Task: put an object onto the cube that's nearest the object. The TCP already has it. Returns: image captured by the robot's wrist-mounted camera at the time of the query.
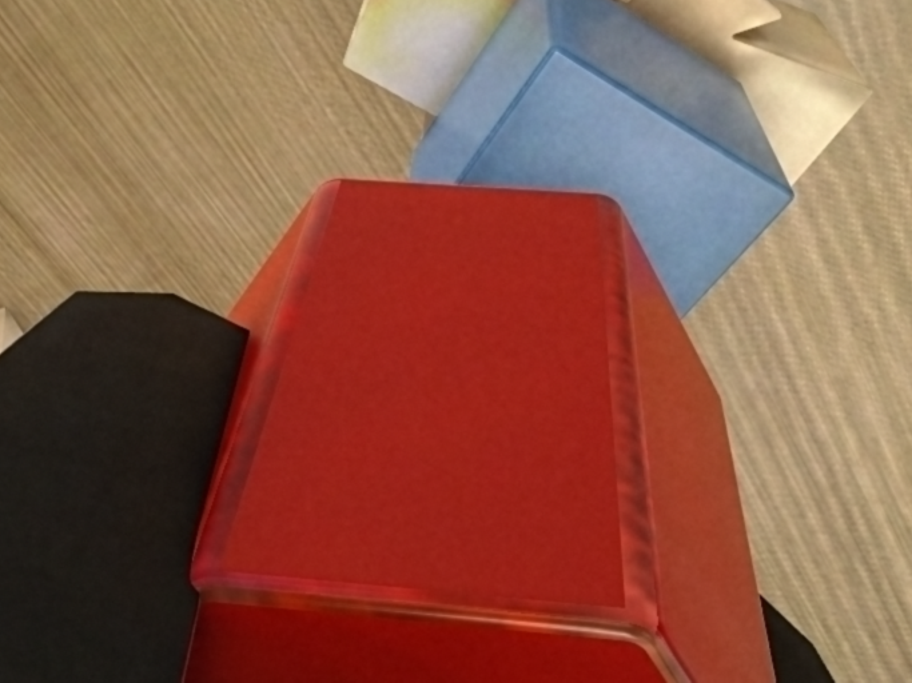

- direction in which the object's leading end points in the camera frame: [0.11, -0.58, 0.81]

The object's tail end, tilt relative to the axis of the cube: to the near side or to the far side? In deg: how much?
far side, 2.4°

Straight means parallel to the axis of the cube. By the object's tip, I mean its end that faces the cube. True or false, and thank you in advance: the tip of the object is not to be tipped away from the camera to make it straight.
False
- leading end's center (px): (457, 375)

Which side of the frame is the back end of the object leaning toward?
Left

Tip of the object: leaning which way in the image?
Right
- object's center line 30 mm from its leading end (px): (426, 668)
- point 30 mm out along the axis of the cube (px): (610, 419)
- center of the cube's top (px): (587, 236)
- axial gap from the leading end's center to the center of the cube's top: 23.7 mm
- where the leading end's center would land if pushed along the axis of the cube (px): (466, 240)
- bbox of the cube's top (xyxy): [389, 41, 802, 396]
